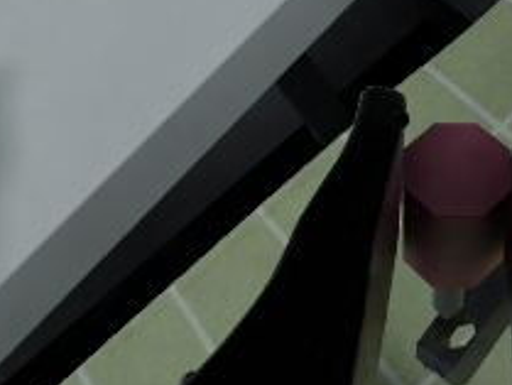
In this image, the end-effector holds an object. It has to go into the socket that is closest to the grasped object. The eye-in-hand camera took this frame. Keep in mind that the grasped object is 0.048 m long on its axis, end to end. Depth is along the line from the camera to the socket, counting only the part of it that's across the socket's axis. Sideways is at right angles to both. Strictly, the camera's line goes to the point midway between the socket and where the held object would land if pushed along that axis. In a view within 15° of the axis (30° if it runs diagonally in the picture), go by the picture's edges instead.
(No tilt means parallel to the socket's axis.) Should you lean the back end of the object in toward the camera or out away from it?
away

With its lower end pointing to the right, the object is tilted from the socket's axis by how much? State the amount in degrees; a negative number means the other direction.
-16

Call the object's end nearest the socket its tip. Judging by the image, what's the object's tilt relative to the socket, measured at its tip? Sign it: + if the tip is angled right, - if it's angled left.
-16°

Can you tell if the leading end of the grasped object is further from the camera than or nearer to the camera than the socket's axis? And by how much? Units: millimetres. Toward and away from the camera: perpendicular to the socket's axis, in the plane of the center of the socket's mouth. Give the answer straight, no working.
Further, 0.5 mm

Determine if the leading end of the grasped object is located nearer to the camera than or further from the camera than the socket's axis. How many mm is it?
Further, 0.5 mm

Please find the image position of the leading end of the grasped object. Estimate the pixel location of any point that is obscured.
(446, 312)

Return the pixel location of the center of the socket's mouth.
(455, 327)

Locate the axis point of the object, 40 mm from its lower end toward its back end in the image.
(455, 196)

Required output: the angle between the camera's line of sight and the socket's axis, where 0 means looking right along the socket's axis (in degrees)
30°

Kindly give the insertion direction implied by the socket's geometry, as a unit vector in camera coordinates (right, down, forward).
[0.39, 0.64, 0.66]

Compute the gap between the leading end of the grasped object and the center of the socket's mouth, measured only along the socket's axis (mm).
4.6 mm

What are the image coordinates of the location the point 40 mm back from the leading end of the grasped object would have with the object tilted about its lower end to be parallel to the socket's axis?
(355, 196)

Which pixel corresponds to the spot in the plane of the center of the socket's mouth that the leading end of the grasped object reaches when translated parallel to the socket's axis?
(455, 324)

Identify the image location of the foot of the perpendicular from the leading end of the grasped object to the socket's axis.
(446, 316)
